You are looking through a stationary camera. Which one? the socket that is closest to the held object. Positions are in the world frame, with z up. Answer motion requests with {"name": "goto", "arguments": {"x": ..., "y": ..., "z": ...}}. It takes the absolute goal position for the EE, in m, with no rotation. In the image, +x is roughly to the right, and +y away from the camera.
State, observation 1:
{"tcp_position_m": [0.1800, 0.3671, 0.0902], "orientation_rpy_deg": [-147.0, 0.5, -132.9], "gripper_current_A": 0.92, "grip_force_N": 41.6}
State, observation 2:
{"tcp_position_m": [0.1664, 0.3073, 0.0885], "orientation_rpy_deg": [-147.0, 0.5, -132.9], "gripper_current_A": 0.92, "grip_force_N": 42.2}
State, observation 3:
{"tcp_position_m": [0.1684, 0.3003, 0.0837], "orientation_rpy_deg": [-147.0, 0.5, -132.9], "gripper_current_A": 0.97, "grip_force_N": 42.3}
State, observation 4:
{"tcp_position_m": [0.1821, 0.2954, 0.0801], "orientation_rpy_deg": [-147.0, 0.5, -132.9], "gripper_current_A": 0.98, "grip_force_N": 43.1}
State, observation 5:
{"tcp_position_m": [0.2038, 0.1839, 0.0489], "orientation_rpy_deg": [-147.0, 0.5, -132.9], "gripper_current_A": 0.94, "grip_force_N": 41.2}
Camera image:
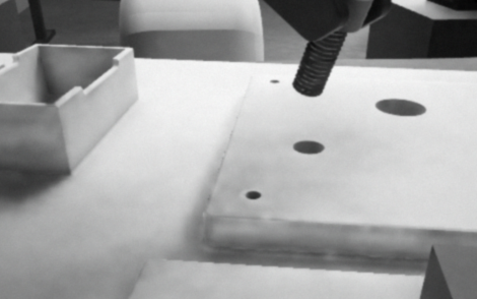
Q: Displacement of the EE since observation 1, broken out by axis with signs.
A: [0.0238, -0.1832, -0.0413]

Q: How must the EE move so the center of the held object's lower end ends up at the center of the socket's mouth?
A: {"name": "goto", "arguments": {"x": 0.2054, "y": 0.1852, "z": 0.0315}}
